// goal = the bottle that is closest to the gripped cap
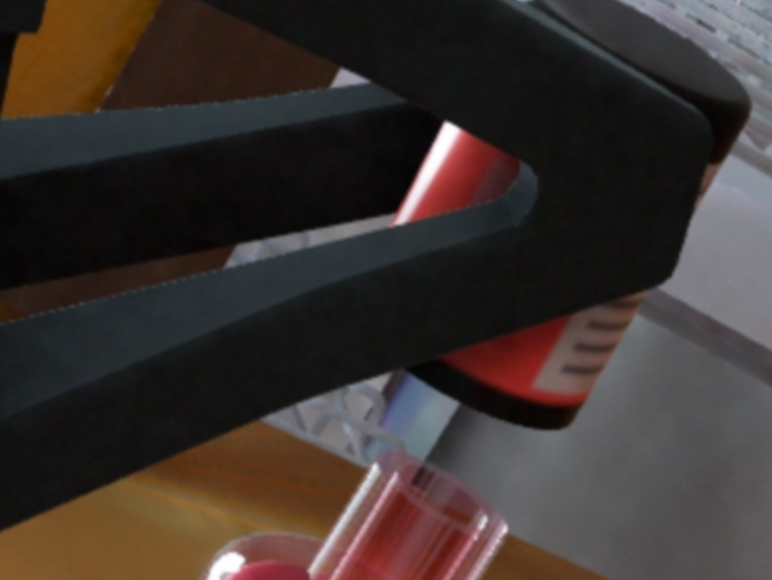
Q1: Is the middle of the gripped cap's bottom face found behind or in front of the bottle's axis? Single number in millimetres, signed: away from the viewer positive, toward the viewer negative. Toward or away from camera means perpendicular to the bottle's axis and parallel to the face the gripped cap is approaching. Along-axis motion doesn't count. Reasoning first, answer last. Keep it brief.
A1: Leading end at (463, 359), bottle at (442, 495)
Gap along the axis ≈ 9.7 mm
Pushed straight on, it lands at (405, 451)
Its miss has a component of 17.4 px away from the viewer
Scale that way ≈ 3.47 px/mm
Offset = 17.4 / 3.47 = 5.0 mm
Answer: 5.0

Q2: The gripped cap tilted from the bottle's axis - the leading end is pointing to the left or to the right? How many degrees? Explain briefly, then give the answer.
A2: Leading end at (463, 359)
30 mm back along its center line: (630, 56)
If it were straight, that would be at (646, 63)
The difference has a component of 17.1 px to the left
At about 12.06 px/mm, that's 17.1 / 12.06 = 1.4 mm
Its back end leans asin(1.4 / 30) = 3° that way, so its leading end points to the right
Answer: Right, 3 deg
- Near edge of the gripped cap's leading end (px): (441, 393)
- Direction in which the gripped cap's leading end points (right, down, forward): [-0.47, 0.83, 0.30]
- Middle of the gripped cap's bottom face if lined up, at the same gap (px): (500, 401)
